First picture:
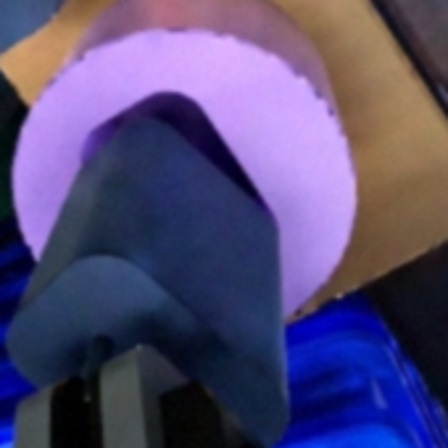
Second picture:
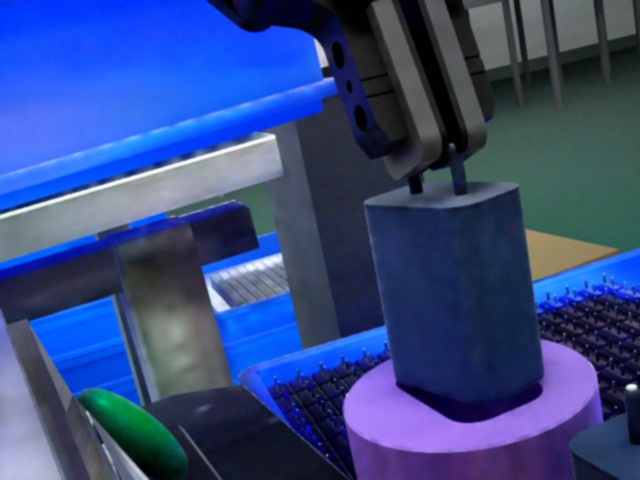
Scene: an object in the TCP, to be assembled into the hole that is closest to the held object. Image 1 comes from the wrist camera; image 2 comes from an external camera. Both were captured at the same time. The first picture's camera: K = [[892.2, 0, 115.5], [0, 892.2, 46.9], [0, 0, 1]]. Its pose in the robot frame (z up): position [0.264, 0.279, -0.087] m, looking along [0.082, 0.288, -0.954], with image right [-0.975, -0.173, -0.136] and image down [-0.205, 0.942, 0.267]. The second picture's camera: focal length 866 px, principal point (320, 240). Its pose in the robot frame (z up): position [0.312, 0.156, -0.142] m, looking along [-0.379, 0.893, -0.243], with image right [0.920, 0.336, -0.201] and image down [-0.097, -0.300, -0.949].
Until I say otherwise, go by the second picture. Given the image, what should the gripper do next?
Twist the object 14 degrees clockwise, as seen from its rear end. Move the object 0.8 mm left and 2.6 mm toward the camera. Then guide it straight in.
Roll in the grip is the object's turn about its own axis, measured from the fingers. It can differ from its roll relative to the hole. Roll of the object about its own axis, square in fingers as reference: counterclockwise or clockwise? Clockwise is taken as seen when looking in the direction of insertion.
counterclockwise
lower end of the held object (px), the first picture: (175, 210)
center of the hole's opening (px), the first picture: (179, 195)
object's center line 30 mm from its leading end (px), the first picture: (159, 304)
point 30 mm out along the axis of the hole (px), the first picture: (165, 281)
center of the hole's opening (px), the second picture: (465, 385)
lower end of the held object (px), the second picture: (467, 377)
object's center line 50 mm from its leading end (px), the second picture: (436, 184)
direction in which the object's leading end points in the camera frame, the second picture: [0.18, 0.96, 0.22]
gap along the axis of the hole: 0.7 mm
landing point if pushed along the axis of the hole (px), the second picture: (468, 380)
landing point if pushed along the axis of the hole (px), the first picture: (176, 209)
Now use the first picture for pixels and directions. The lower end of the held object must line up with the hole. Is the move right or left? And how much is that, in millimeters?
right, 0.2 mm
